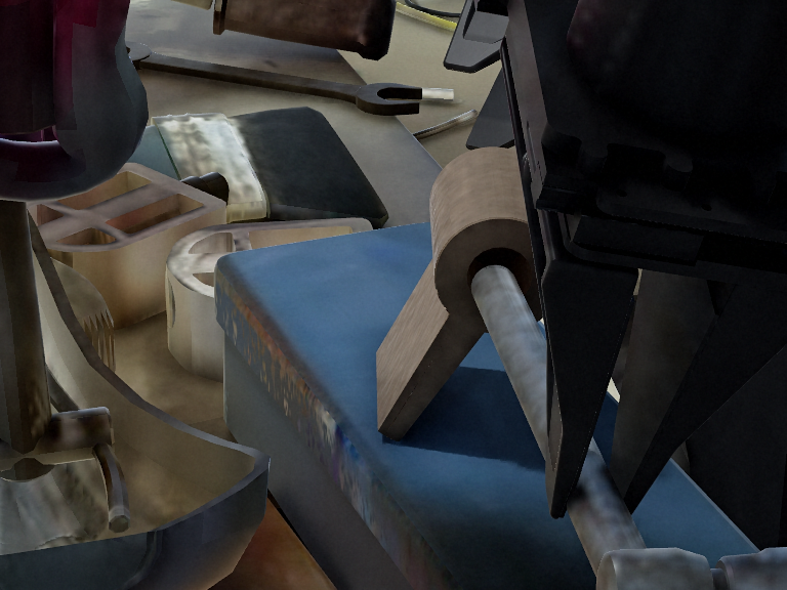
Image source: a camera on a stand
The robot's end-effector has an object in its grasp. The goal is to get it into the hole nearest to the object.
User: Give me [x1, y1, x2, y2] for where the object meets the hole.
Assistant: [400, 170, 590, 360]
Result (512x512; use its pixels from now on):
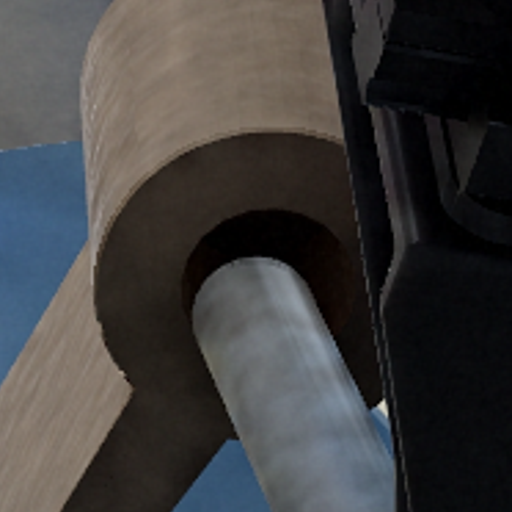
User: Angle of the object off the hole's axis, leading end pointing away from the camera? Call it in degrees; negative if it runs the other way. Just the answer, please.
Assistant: 5
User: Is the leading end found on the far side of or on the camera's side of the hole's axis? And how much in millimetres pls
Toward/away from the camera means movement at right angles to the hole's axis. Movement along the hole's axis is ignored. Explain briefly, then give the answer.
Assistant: Leading end at (251, 311), hole at (268, 288)
Gap along the axis ≈ 1.7 mm
Pushed straight in, it lands at (250, 304)
Its miss has a component of 14.3 px away from the camera
Scale that way ≈ 8.2 px/mm
Offset = 14.3 / 8.2 = 1.7 mm
Final answer: far side, 1.7 mm
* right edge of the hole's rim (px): (356, 278)
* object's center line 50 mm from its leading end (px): (329, 480)
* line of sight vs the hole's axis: 26°
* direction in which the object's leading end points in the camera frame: [-0.13, -0.35, 0.93]
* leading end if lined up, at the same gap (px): (269, 295)
